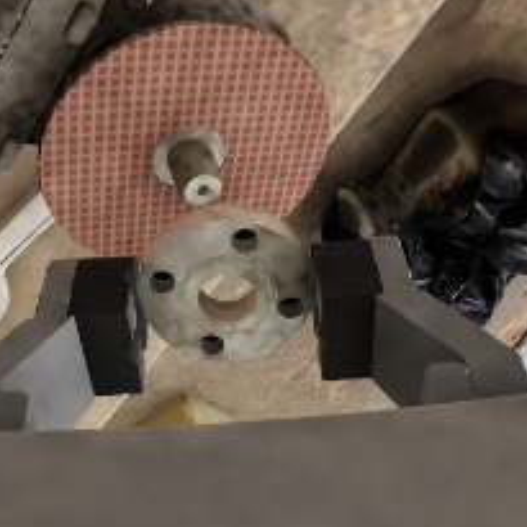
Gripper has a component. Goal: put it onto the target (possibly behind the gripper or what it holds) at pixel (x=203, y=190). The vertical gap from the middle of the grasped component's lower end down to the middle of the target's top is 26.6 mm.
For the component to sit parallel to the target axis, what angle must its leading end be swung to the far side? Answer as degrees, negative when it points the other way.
-15

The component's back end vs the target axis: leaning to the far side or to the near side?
Near side

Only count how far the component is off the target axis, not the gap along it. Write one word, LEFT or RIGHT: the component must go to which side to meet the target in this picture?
RIGHT

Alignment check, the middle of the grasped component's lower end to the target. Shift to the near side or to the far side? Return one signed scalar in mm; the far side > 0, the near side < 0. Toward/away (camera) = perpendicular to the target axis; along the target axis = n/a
+2.7
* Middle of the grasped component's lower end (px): (226, 278)
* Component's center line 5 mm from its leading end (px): (227, 295)
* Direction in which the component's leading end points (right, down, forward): [-0.04, -0.51, 0.86]
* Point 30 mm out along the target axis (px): (247, 297)
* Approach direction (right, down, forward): [-0.31, -0.64, 0.70]
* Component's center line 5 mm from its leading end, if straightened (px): (235, 298)
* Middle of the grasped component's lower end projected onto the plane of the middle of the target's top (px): (189, 184)
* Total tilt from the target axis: 19°
